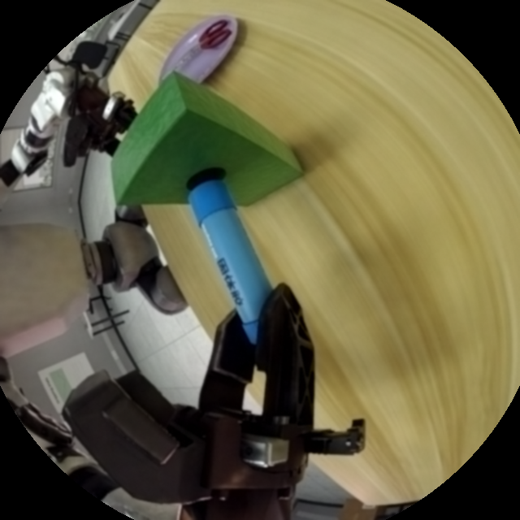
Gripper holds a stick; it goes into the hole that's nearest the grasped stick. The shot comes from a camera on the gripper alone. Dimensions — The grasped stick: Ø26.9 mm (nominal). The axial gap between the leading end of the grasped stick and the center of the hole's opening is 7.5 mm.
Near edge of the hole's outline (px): [203, 169]
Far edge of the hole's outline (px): [209, 188]
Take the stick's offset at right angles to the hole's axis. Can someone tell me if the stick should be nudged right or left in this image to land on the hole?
It should be nudged right.
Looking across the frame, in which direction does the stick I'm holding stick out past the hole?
To the left.
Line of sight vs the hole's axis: 62°
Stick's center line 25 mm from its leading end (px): [220, 224]
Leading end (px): [207, 192]
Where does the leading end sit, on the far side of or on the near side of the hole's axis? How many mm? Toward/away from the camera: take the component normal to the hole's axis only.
3 mm to the far side
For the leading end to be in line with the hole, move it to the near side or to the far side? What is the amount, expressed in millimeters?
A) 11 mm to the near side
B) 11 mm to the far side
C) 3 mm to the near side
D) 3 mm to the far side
C
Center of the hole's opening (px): [206, 179]
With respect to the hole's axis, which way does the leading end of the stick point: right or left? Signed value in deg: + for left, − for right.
2
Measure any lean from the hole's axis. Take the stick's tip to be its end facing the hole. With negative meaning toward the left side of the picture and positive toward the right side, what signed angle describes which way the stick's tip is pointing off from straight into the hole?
-2°
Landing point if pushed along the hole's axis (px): [203, 183]
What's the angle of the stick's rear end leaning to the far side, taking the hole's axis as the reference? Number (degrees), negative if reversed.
-6
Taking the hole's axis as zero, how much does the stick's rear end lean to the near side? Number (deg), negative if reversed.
6
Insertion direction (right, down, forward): [-0.37, -0.93, 0.01]
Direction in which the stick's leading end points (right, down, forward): [-0.42, -0.90, 0.11]
